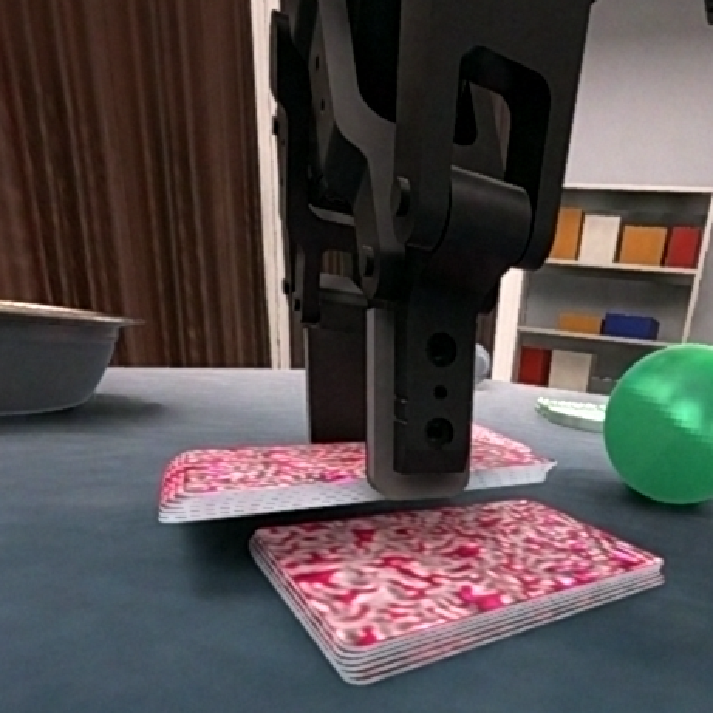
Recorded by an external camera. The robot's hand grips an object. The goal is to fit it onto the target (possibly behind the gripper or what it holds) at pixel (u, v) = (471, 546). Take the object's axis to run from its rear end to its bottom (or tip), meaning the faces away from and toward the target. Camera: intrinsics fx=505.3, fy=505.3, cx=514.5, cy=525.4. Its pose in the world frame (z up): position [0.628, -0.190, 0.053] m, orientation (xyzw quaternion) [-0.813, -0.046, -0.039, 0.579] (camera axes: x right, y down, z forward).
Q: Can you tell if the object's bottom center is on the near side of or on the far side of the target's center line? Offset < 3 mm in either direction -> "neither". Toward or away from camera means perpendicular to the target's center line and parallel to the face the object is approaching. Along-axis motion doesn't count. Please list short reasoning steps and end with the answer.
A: Bottom at [357, 474], target at [471, 546]
Gap along the axis ≈ 10.8 mm
Pushed straight on, it lands at [356, 512]
Its miss has a component of 28.2 px to the far side
Scale that way ≈ 1.3 px/mm
Offset = 28.2 / 1.3 = 21.7 mm
Answer: Far side

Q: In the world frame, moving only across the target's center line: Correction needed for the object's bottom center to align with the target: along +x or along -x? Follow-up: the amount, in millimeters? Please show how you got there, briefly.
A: Move right ≈ 30.2 mm, along [0.98, 0.20, 0.00]
Move to the far side ≈ -21.6 mm, along [-0.20, 0.98, 0.00]
x: 30.2 × 0.98 + -21.6 × -0.2 = 33.9 mm
Answer: +x, 33.9 mm

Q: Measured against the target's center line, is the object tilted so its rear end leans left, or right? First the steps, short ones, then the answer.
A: Bottom at [357, 474]
10 mm back along its center line: [354, 437]
If it were straight, that would be at [357, 438]
The difference has a component of 3.4 px left
At about 3.91 px/mm, that's 3.4 / 3.91 = 0.9 mm
Its rear end leans asin(0.9 / 10) = 5° that way, so its bottom points right
Answer: Left

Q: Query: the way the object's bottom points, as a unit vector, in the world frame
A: [0.09, -0.03, -0.99]

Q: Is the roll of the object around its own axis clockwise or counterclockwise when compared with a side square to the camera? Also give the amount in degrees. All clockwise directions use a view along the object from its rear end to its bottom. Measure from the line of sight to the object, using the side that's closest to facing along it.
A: Counterclockwise, 15°

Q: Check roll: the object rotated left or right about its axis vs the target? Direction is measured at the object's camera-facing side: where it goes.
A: Left

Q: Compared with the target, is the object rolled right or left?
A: Left

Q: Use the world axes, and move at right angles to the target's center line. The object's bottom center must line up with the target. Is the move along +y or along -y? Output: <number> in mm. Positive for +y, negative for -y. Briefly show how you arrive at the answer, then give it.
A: Move right ≈ 30.2 mm, along [0.98, 0.20, 0.00]
Move to the far side ≈ -21.6 mm, along [-0.20, 0.98, 0.00]
y: 30.2 × 0.2 + -21.6 × 0.98 = -15.1 mm
Answer: -15.1

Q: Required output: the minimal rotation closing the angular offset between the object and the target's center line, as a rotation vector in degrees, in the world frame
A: [2, 5, 0]

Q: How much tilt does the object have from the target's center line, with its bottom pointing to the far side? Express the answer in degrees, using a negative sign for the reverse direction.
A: -3

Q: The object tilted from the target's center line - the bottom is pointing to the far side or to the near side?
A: Near side
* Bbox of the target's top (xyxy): [248, 497, 671, 654]
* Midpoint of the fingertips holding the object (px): [374, 461]
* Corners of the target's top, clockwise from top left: [248, 529], [527, 497], [671, 561], [344, 654]
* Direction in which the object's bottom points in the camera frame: [-0.02, 0.96, 0.29]
